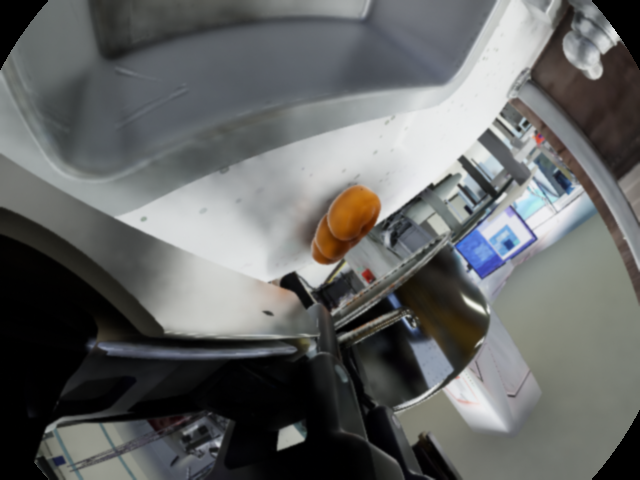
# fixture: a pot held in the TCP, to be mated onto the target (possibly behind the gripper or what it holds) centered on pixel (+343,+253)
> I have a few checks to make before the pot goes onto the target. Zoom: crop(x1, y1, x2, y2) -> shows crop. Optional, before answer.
crop(230, 100, 520, 390)
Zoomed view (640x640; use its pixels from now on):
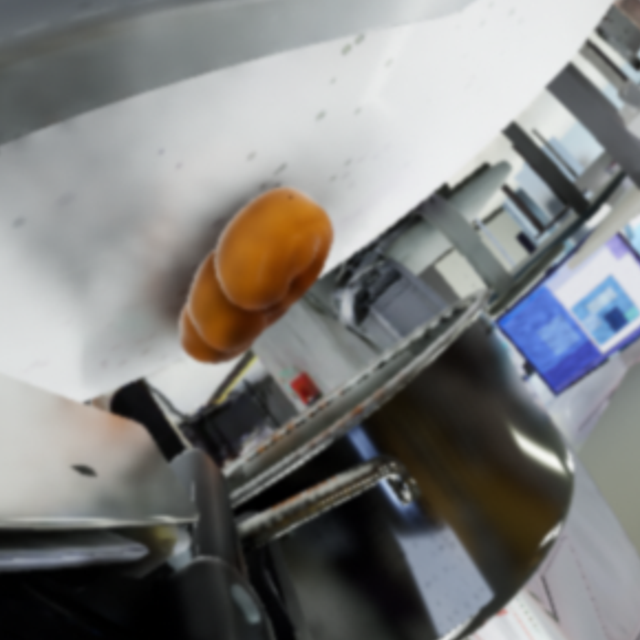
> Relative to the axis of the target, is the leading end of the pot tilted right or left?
right
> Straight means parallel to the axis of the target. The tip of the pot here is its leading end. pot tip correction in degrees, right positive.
-1.9
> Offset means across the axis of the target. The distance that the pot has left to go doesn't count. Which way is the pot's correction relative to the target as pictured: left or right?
Right
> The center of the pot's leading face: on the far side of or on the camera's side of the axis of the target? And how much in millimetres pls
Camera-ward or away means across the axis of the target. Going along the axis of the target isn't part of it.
Unclear from this view: probably between 2 mm to the camera's side and 13 mm to the far side. I'd look again from closer, or from another side.
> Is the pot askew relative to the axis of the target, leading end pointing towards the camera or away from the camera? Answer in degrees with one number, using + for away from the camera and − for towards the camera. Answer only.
-3.8
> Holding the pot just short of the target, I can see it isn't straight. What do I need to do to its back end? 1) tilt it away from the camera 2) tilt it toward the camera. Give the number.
2
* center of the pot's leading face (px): [305, 420]
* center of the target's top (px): [249, 338]
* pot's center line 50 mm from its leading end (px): [396, 549]
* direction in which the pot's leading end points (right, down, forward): [-0.57, -0.80, 0.22]
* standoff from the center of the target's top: 28 mm
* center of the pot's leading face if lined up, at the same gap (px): [309, 416]
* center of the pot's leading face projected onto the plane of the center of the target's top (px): [249, 347]
